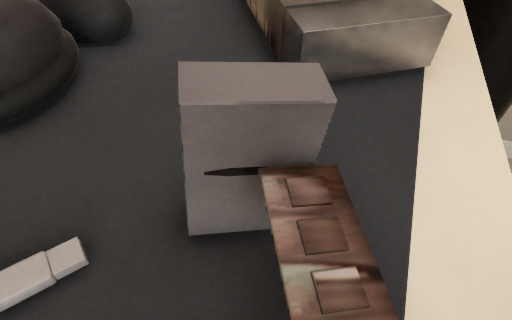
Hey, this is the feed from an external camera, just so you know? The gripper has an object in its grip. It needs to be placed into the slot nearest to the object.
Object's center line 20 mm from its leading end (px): (313, 216)
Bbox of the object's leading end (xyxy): [257, 163, 336, 170]
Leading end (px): (297, 166)

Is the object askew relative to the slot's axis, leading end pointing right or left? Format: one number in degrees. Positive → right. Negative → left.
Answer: -0.3
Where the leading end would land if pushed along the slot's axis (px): (296, 162)
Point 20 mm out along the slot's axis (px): (255, 221)
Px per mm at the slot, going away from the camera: 1.8
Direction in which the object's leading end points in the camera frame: [-0.16, -0.76, 0.63]

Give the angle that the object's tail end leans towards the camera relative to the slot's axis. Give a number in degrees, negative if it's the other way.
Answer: -1.3

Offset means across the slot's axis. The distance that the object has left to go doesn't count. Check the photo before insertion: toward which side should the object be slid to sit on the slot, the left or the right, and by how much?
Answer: The left, 18 mm

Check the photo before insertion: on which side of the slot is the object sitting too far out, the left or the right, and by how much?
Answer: The right, 18 mm
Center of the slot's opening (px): (246, 171)
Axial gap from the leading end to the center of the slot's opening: 2 mm
